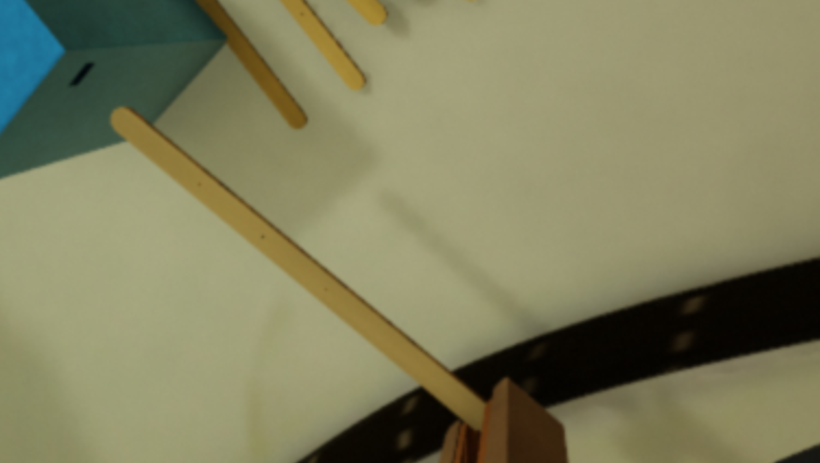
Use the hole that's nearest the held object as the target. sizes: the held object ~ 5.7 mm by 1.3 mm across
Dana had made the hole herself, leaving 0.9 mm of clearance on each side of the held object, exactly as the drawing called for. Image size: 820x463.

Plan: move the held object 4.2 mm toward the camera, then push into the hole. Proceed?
No. That move goes the wrong way. Tilt the held object's rear end 10° left, pivoting on its leading end. Roll it 4° counterclockwise, as seen from its rear end. Move the held object 4.2 mm away from the camera. Then guide it straight in.
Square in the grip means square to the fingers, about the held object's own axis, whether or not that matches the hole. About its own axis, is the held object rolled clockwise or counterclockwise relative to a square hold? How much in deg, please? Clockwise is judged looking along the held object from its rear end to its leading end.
Unclear from this view: somewhere between 20° clockwise and 16° counterclockwise. I'd look again from closer, or from another side.
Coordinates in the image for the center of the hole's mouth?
x=81, y=74
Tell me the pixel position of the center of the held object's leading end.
x=114, y=111
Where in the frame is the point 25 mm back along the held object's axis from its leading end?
x=205, y=187
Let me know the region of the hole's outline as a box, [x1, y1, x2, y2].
[67, 62, 96, 86]
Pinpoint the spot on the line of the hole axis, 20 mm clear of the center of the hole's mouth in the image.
x=137, y=143
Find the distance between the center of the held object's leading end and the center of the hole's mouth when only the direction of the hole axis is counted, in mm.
12.7 mm
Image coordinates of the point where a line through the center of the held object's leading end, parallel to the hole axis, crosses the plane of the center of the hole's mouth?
x=78, y=67
